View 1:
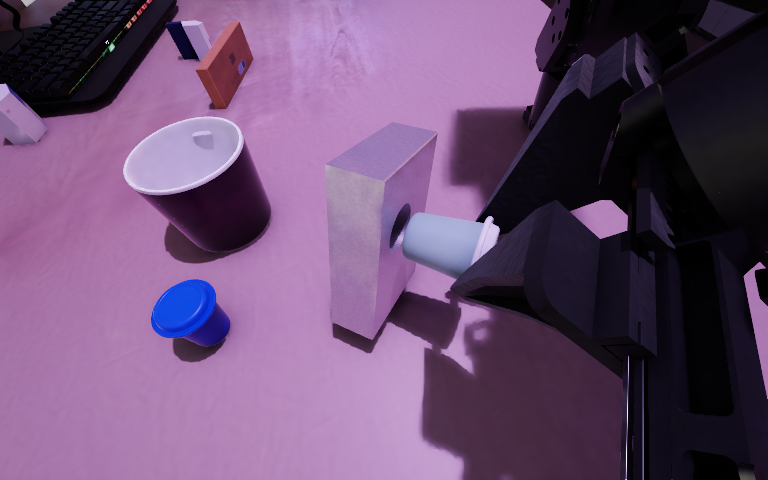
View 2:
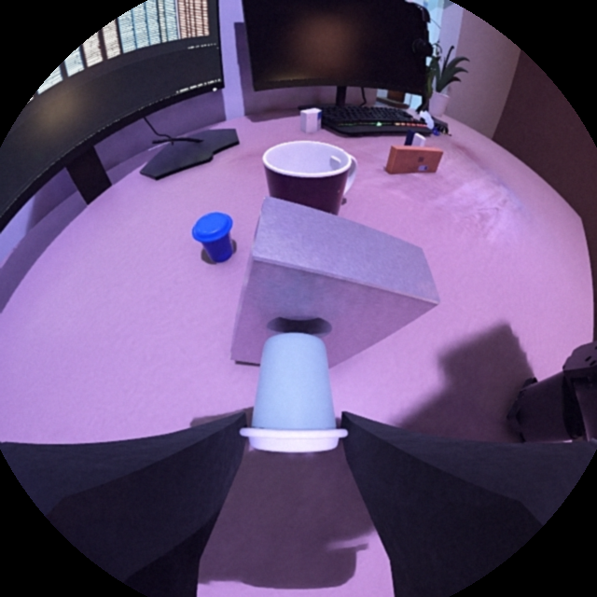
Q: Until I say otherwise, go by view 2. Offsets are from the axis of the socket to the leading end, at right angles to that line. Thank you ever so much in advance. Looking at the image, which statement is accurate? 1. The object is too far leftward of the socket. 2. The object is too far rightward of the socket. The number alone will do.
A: 1
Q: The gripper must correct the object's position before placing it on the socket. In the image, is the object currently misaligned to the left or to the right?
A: To the left
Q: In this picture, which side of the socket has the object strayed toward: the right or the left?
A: It has strayed toward the left.
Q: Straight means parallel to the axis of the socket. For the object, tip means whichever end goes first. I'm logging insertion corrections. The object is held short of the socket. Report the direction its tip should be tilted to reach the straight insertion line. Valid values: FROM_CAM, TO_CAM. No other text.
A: TO_CAM
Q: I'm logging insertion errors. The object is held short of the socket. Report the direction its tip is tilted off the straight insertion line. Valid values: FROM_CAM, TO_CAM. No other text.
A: FROM_CAM
